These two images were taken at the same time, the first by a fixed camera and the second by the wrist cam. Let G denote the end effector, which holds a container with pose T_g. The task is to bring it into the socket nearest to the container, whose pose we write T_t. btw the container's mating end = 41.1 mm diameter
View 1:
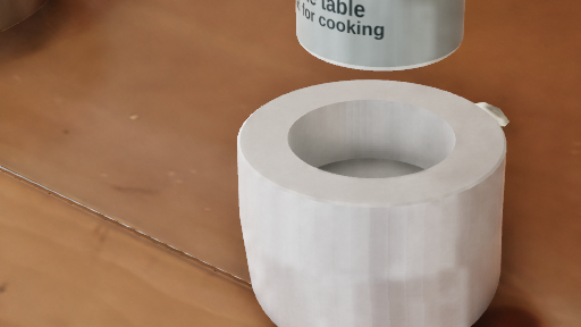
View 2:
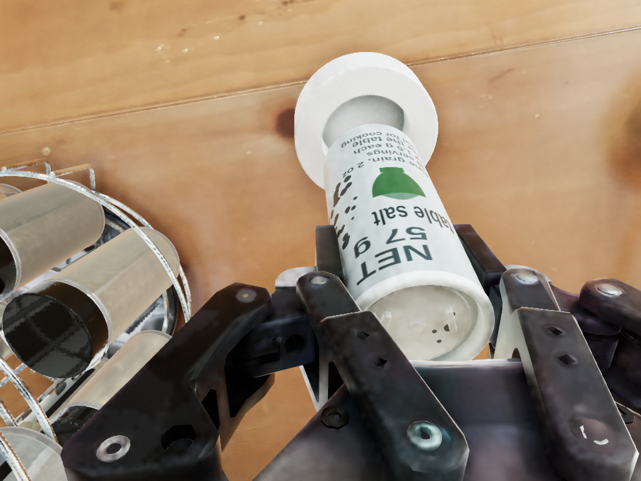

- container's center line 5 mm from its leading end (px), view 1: (380, 18)
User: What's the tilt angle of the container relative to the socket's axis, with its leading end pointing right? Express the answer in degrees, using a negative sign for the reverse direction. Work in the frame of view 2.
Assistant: 0.3
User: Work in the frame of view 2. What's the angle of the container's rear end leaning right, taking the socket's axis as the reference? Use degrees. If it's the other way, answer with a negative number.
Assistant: -0.3
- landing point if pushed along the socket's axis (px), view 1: (378, 138)
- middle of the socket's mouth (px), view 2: (366, 138)
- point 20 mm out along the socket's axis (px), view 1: (372, 66)
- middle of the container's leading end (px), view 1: (379, 37)
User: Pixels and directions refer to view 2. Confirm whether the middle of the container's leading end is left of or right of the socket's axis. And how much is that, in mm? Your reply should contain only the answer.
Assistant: left, 2.0 mm
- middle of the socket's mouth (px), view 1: (371, 137)
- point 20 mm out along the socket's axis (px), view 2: (372, 157)
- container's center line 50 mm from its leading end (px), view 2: (389, 236)
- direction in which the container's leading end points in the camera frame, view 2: [-0.05, -0.60, 0.80]
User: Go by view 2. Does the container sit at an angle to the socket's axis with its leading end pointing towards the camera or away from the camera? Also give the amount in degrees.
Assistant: towards, 0.3°
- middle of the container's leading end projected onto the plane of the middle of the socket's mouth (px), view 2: (362, 139)
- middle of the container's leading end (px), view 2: (370, 167)
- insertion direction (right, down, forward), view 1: [0.01, 0.88, 0.48]
